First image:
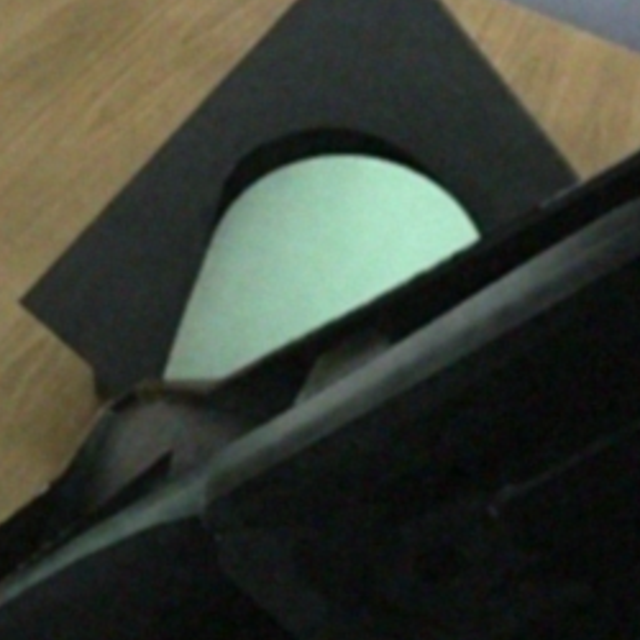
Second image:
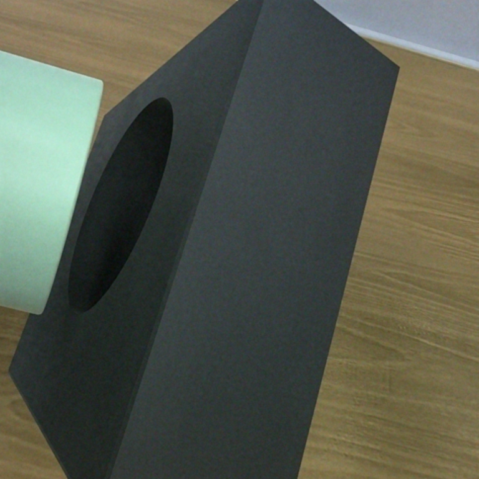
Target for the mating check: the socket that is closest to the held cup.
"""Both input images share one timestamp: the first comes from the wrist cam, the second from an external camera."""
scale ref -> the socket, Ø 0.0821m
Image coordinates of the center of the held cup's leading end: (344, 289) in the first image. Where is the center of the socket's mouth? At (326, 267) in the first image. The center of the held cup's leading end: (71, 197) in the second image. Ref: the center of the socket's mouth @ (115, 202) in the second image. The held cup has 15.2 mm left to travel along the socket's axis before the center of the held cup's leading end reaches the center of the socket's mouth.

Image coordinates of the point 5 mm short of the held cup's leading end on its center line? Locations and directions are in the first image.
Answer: (342, 299)

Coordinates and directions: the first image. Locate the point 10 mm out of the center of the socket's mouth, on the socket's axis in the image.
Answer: (323, 279)

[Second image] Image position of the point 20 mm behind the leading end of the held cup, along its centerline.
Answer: (6, 180)

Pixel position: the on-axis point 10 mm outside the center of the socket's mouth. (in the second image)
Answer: (88, 191)

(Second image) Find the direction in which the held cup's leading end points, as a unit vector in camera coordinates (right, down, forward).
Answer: [0.90, 0.24, 0.36]

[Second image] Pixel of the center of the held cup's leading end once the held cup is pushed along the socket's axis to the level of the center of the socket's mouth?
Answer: (114, 214)

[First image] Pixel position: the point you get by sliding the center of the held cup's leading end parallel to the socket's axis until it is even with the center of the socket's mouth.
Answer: (347, 270)

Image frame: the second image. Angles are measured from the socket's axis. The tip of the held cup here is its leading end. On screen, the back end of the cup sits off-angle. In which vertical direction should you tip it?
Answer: Up

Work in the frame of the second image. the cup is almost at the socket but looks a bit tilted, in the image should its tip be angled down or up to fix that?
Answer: its tip should be angled down.

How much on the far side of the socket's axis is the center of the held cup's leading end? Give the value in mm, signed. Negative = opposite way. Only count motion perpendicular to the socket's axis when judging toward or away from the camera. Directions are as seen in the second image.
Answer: -5.1

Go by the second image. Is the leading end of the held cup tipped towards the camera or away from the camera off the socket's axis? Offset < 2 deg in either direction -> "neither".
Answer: towards

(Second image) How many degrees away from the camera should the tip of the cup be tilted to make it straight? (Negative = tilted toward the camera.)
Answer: 7°

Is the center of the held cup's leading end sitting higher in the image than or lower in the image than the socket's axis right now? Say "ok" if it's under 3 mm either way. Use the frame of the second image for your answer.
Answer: lower

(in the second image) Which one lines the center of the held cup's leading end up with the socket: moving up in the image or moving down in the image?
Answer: up
